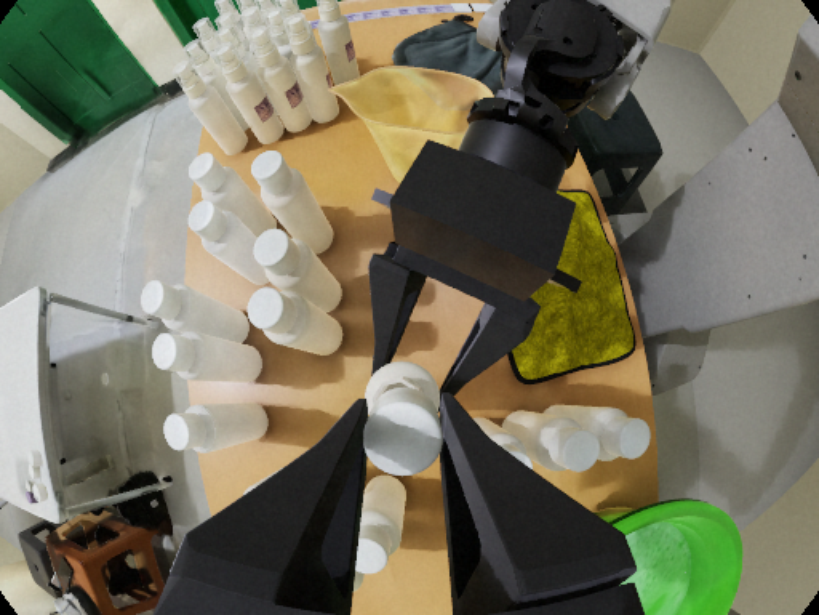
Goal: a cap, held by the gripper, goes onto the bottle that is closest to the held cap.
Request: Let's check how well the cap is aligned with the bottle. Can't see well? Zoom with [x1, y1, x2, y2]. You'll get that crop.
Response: [340, 330, 500, 490]
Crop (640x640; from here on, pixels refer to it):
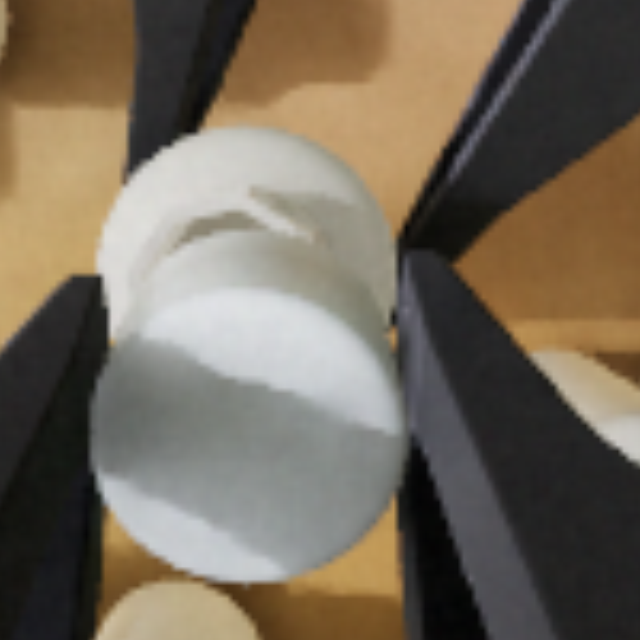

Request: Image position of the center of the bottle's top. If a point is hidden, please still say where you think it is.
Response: [226, 293]

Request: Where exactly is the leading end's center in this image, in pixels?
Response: [253, 360]

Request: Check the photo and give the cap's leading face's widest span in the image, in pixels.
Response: 274

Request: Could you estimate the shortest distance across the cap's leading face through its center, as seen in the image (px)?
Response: 256

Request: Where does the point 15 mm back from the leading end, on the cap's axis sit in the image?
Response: [250, 413]

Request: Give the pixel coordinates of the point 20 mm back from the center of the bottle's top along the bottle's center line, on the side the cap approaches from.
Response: [208, 309]

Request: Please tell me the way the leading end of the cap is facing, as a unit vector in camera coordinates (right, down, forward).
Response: [0.00, 0.03, 1.00]

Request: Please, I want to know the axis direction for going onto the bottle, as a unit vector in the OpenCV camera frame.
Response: [0.04, 0.21, 0.98]

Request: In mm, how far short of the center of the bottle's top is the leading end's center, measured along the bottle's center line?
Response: Unclear from nearly end-on: about 0 to 12 mm. A look from the side would settle it.

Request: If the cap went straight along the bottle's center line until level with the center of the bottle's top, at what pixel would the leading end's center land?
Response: [258, 349]

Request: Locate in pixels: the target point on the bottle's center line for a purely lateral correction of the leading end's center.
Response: [218, 300]

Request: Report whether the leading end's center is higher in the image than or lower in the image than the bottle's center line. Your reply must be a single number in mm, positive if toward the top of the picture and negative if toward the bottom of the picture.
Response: -5.6

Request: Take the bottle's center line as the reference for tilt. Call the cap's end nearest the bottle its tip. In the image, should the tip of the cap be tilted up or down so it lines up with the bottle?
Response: down

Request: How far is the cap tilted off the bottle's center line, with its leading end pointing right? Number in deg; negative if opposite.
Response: -1.9
